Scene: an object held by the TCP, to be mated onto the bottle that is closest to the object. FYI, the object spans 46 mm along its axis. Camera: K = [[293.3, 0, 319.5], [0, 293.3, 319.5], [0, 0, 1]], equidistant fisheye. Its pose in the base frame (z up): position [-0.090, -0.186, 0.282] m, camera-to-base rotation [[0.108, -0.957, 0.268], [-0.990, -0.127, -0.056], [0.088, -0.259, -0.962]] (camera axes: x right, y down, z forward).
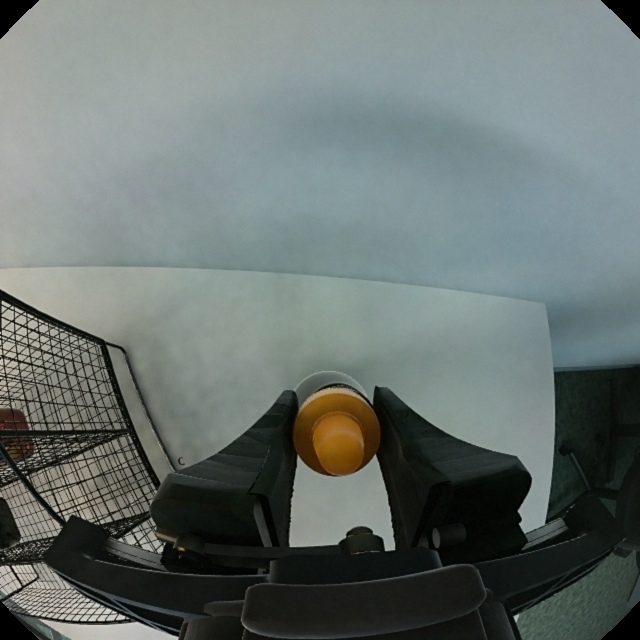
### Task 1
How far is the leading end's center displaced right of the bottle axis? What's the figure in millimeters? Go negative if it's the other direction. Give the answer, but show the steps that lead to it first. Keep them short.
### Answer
Leading end at (335,426), bottle at (347,418)
Gap along the axis ≈ 12.7 mm
Pushed straight on, it lands at (331,423)
Its miss has a component of 16.6 px left
Scale that way ≈ 2.23 px/mm
Offset = 16.6 / 2.23 = 7.4 mm
So: -7.4
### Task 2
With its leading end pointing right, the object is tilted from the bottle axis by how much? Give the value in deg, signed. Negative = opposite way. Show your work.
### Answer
Leading end at (335,426)
30 mm back along its center line: (339,445)
If it were straight, that would be at (349,436)
The difference has a component of 9.2 px left
At about 3.3 px/mm, that's 9.2 / 3.3 = 2.8 mm
Its tail end leans asin(2.8 / 30) = 5° that way, so its leading end points right
So: 5
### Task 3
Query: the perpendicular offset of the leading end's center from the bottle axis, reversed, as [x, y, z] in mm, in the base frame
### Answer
[3.1, -7.1, 0.0]
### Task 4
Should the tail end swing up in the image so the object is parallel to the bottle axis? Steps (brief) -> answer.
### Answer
Leading end at (335,426)
30 mm back along its center line: (339,445)
If it were straight, that would be at (349,436)
The difference has a component of 8.7 px down in the image
At about 3.22 px/mm, that's 8.7 / 3.22 = 2.7 mm
Its tail end leans asin(2.7 / 30) = 5° that way, so its leading end points up in the image
So: yes
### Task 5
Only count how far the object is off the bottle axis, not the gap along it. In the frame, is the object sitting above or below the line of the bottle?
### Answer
Below
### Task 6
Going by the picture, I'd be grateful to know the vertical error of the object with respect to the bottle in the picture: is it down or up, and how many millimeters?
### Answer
Down, 2.3 mm
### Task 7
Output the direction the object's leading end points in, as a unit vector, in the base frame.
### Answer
[0.10, -0.08, -0.99]
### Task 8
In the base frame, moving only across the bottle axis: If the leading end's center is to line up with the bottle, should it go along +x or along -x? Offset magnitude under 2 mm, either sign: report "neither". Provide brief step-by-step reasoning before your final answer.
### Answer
Move right ≈ 7.4 mm, along [0.11, -0.99, 0.00]
Move down in the image ≈ -2.3 mm, along [-0.99, -0.11, 0.00]
x: 7.4 × 0.11 + -2.3 × -0.99 = 3.1 mm
So: +x
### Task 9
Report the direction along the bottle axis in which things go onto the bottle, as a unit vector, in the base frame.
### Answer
[0.00, 0.00, -1.00]
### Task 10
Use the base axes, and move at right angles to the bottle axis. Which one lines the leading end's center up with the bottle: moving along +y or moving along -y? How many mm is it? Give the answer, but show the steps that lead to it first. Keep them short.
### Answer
Move right ≈ 7.4 mm, along [0.11, -0.99, 0.00]
Move down in the image ≈ -2.3 mm, along [-0.99, -0.11, 0.00]
y: 7.4 × -0.99 + -2.3 × -0.11 = -7.1 mm
So: 7.1 mm -y
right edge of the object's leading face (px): (374,425)
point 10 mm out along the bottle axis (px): (352,420)
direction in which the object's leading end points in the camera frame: [0.01, 0.17, 0.98]
